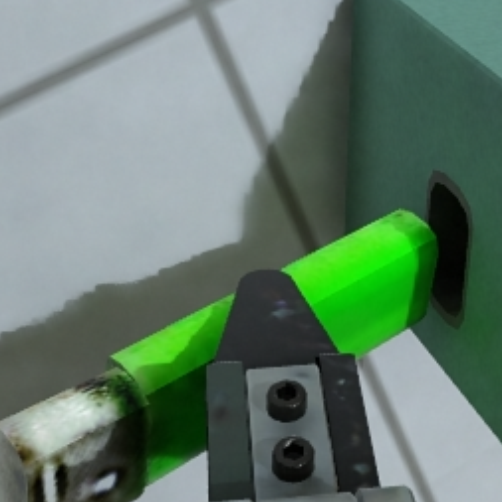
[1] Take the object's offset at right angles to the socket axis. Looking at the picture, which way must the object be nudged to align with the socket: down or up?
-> Up

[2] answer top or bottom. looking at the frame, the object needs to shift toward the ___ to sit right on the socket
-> top

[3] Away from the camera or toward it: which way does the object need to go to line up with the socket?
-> toward

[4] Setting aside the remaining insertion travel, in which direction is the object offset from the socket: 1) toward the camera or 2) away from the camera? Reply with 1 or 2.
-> 2

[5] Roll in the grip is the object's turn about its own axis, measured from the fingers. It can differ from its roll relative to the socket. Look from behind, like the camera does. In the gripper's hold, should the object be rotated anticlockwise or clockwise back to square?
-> It should be rotated anticlockwise by 6 degrees.

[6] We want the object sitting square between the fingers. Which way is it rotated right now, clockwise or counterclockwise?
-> Right now it's rotated clockwise, by 6°.

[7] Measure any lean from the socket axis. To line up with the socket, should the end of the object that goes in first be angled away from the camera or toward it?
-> toward

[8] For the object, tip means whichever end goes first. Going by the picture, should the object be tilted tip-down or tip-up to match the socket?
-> tip-down

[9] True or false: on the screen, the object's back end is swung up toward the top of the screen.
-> False

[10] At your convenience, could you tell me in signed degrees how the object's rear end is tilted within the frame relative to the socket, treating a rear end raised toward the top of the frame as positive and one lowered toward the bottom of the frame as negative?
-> -11°

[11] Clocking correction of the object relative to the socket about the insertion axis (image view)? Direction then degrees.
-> CCW 8 deg

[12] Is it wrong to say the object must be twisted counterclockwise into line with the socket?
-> No
